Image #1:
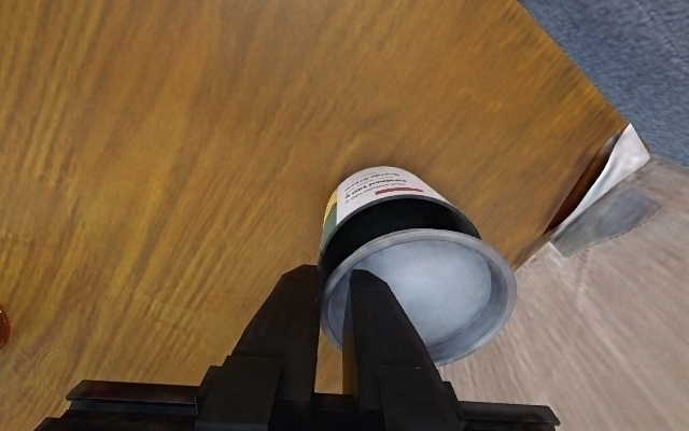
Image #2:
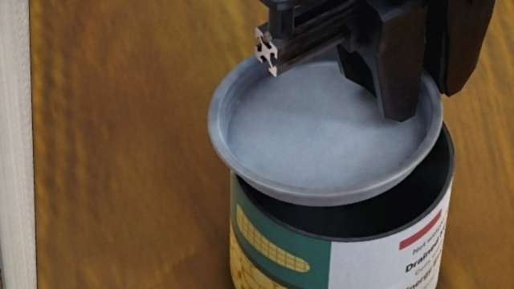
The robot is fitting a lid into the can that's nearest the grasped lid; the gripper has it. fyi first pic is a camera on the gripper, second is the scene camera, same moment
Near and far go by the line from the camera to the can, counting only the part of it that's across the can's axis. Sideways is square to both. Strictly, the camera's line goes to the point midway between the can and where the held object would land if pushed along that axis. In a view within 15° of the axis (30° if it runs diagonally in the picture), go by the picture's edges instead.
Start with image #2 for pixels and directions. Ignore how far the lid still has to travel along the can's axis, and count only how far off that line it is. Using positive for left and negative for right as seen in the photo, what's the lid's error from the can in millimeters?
+5 mm
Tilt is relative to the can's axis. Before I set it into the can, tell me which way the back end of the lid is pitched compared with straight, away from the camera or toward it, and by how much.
Away from the camera by 5°
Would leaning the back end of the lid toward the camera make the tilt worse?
No
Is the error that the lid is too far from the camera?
Yes
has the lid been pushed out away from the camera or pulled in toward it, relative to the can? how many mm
pushed out away from the camera, 2 mm
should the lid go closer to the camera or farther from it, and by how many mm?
closer to the camera, 2 mm
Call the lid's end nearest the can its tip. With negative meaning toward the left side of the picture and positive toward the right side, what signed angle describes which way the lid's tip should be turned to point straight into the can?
-5°
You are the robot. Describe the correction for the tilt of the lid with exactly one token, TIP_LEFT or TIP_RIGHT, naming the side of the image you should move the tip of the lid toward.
TIP_LEFT
